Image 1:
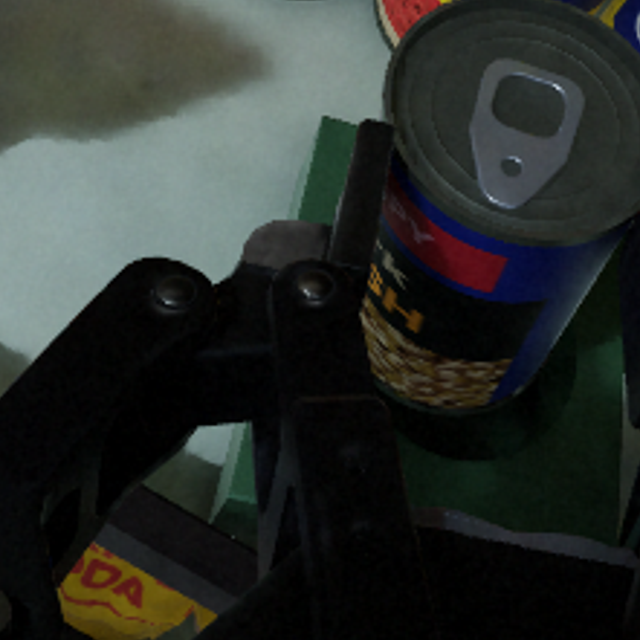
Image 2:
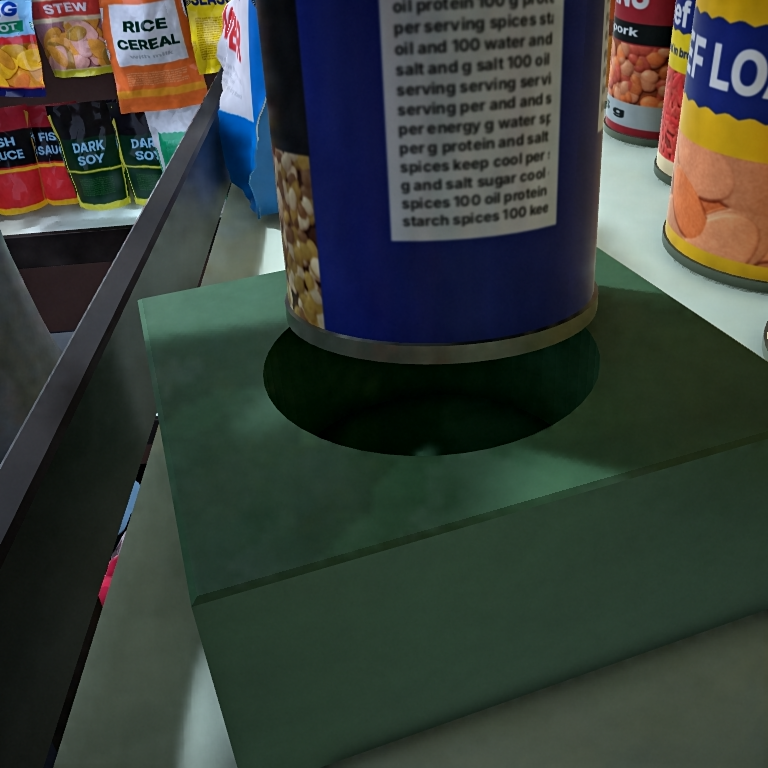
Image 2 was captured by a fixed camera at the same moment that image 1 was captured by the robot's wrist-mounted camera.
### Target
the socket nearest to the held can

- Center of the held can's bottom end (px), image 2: [439, 302]
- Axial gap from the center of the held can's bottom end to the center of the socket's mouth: 5.2 mm
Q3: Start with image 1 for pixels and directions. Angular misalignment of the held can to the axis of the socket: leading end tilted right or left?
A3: Right
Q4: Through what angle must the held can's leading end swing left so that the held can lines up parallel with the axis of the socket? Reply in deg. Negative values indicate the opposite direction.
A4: 6.3
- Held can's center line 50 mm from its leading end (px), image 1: [492, 194]
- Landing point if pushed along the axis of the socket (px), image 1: [441, 309]
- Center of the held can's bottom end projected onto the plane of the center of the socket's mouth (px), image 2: [440, 328]
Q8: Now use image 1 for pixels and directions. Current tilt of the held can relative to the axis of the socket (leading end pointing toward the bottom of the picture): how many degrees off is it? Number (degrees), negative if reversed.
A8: 4.1
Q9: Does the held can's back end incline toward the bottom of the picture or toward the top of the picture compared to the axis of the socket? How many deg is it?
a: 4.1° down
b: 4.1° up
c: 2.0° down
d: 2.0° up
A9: b
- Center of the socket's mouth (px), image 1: [467, 336]
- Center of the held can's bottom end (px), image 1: [447, 301]
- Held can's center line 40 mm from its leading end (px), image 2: [432, 53]
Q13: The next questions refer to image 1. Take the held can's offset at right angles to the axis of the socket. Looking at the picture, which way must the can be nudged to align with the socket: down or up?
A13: Down
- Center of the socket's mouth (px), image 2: [428, 353]
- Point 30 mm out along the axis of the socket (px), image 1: [509, 291]
